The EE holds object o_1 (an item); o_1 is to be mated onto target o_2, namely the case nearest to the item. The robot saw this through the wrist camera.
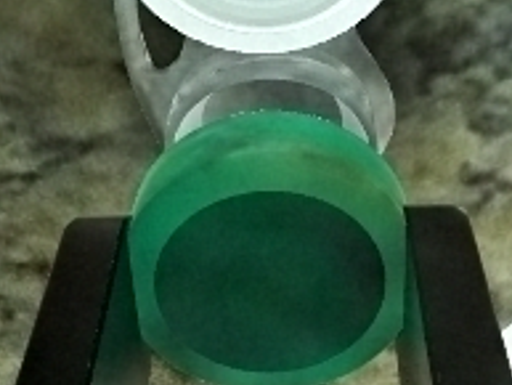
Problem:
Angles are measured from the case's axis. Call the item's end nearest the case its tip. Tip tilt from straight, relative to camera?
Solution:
8.4° away from the camera.
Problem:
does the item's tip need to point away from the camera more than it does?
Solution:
no
